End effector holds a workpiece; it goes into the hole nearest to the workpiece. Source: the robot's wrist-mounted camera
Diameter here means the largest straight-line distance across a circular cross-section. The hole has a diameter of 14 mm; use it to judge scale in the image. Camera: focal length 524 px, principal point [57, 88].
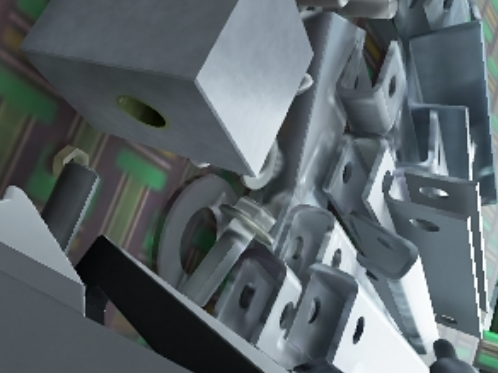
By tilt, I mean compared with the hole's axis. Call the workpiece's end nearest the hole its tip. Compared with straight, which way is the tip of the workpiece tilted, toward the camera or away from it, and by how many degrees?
Away from the camera, 4°
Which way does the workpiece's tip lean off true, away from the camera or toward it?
Away
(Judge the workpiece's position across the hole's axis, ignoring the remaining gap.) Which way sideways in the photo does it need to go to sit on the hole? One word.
right
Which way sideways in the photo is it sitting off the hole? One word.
left
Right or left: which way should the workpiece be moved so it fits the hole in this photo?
right
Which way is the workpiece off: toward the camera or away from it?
Away from the camera, 2 mm.
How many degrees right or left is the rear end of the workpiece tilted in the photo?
6° right.
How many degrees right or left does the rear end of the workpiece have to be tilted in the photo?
6° left.
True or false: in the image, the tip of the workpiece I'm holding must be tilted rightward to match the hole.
True
